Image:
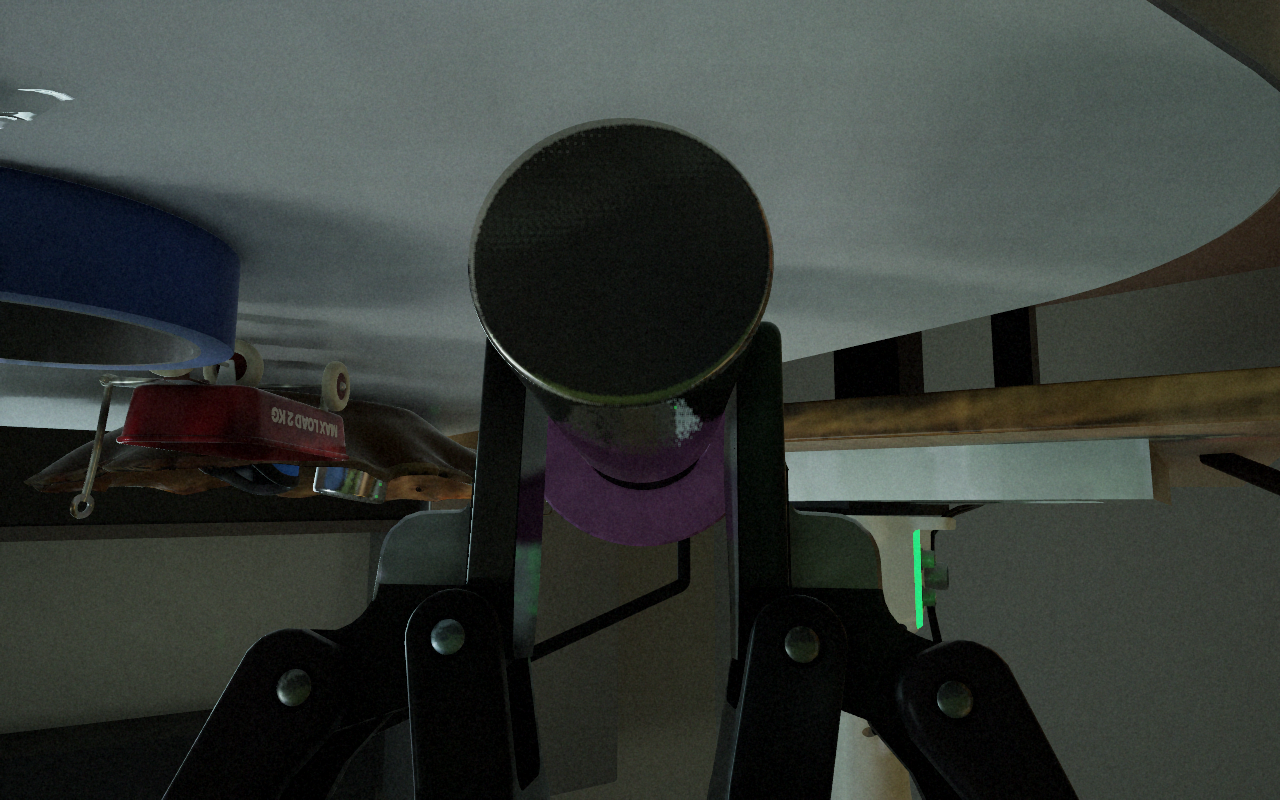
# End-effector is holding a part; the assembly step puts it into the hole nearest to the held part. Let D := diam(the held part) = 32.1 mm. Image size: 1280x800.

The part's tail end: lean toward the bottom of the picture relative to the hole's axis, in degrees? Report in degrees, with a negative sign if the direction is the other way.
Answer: -3.2

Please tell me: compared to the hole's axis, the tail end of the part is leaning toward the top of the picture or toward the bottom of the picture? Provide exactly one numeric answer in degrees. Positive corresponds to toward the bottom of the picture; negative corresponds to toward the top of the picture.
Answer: -3.2

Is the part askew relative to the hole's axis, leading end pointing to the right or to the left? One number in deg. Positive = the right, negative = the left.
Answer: 1.2

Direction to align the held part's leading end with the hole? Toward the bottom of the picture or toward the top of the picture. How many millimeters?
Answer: 1 mm up

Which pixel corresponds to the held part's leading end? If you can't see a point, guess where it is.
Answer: (641, 404)

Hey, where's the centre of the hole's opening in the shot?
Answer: (643, 418)

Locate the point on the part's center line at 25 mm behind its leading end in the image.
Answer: (637, 376)

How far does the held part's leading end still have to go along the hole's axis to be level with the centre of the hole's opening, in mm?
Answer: Hard to tell from nearly end-on: roughly 21 to 41 mm. A side view would help.

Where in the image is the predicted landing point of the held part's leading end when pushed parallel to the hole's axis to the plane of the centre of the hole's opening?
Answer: (642, 421)

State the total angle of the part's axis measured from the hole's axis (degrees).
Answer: 3.4
